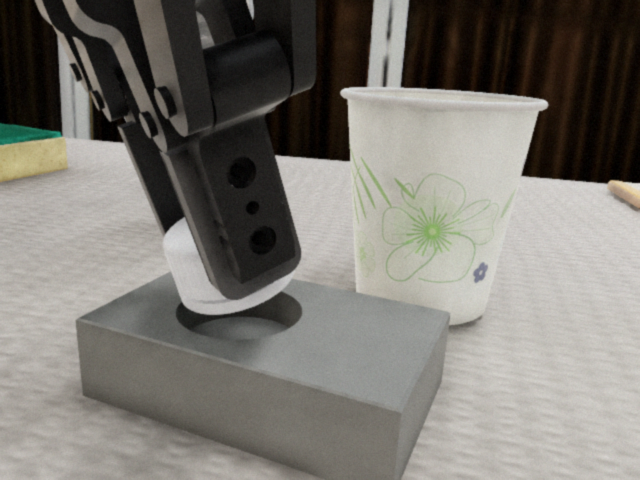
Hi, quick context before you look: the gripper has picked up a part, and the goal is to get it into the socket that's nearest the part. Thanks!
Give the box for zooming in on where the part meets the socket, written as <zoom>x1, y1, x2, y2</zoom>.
<zoom>150, 200, 420, 470</zoom>
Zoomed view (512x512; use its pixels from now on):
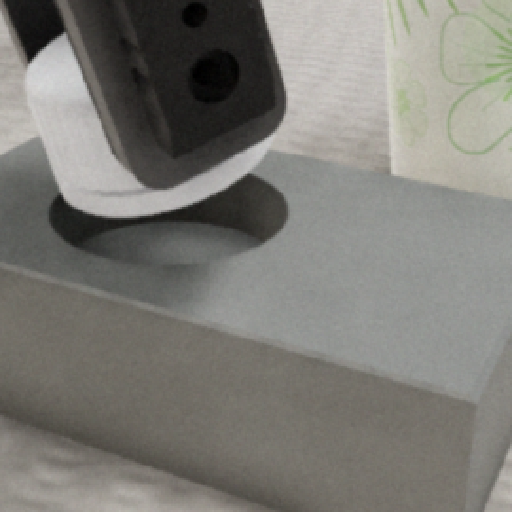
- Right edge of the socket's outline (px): [288, 205]

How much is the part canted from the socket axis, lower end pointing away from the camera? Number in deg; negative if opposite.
7

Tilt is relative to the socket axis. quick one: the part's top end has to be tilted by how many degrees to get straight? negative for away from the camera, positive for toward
-7°

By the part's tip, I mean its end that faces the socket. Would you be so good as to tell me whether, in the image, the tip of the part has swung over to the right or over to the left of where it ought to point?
It has swung 16° over to the right.
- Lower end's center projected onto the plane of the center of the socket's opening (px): [167, 207]
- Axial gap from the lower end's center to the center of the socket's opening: 8.8 mm
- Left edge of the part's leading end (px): [60, 179]
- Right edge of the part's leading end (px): [275, 125]
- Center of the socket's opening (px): [170, 207]
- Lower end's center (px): [167, 152]
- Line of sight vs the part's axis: 62 deg
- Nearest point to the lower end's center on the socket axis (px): [170, 152]
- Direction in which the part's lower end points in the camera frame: [0.20, 0.87, 0.45]
